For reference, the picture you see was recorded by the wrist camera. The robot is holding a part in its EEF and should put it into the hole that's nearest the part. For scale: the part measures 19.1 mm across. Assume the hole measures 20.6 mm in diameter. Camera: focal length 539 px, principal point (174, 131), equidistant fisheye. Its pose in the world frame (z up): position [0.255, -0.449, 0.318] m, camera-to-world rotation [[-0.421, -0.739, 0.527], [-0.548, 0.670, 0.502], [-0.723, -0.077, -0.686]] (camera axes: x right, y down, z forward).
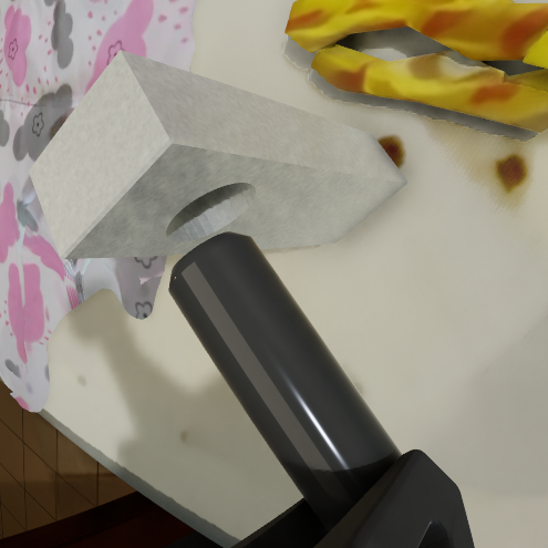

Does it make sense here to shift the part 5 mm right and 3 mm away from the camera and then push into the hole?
No. Tilt the part's tail end 5° left and 6° toward the camera, pivoting on its leading end. Then make that move, and guide it straight in.
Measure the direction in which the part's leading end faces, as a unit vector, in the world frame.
[0.99, 0.00, 0.14]
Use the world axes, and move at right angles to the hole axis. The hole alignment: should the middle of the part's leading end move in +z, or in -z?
-z
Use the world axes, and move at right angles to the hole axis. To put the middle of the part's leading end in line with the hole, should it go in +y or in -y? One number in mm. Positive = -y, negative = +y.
2
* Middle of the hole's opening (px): (211, 213)
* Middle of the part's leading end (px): (202, 252)
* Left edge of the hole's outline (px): (167, 237)
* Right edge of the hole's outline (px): (255, 189)
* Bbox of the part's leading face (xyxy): [166, 227, 238, 276]
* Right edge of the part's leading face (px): (238, 229)
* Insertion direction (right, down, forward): [-0.42, -0.74, 0.53]
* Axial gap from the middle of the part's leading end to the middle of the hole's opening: 8 mm
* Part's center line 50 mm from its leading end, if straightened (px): (328, 483)
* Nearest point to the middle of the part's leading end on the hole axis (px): (228, 244)
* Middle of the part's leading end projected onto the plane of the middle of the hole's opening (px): (185, 221)
